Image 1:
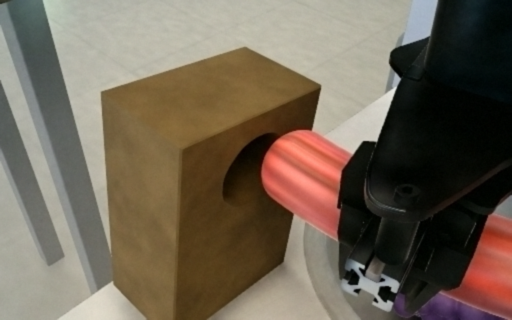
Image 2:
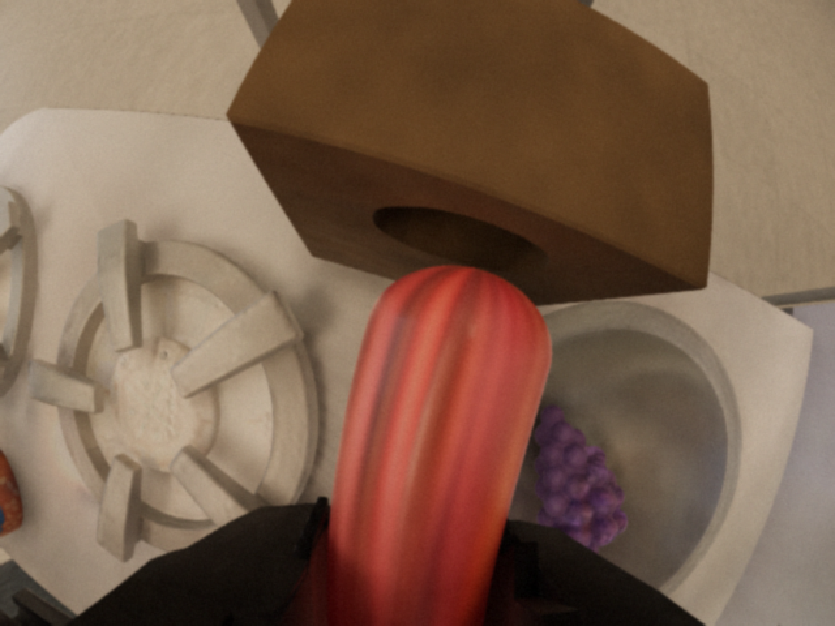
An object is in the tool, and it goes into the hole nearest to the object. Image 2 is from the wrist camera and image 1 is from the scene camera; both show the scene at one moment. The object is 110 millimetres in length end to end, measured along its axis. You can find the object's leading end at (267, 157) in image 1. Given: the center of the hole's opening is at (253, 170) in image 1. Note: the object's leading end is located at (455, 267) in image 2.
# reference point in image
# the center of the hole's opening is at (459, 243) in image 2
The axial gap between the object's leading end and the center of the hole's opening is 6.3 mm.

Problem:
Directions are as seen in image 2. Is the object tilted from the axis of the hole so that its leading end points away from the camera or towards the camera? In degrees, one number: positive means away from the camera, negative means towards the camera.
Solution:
-1.7

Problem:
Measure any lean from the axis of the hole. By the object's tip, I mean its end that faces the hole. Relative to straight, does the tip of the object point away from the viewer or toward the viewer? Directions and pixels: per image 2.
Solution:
toward

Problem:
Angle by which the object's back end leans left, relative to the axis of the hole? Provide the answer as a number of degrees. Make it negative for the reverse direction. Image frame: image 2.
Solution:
-12.7

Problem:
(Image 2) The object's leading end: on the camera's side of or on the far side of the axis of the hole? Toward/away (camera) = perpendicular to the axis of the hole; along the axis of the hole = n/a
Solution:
Camera's side

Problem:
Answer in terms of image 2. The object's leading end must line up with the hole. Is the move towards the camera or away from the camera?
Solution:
Away

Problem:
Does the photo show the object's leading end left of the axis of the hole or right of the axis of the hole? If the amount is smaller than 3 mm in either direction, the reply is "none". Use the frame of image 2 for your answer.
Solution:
none
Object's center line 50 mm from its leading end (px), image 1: (411, 218)
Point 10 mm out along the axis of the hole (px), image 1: (274, 184)
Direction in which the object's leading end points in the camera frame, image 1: [-0.86, -0.37, 0.36]
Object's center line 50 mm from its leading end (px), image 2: (434, 584)
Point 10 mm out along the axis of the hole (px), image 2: (444, 299)
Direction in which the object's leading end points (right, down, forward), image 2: [0.05, -1.00, 0.05]
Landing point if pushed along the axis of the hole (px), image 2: (466, 226)
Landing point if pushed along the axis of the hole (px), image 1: (253, 148)

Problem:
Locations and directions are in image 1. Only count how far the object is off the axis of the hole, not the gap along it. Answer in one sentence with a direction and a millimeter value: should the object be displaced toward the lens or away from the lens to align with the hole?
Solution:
It should be displaced 8 mm away from the lens.

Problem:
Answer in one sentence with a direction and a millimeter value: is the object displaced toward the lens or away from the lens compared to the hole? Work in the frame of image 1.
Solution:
It is displaced 8 mm toward the lens.

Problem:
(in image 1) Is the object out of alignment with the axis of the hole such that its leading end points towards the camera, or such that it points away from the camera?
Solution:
Towards

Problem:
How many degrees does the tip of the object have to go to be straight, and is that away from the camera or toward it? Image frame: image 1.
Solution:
8.9°, away from the camera
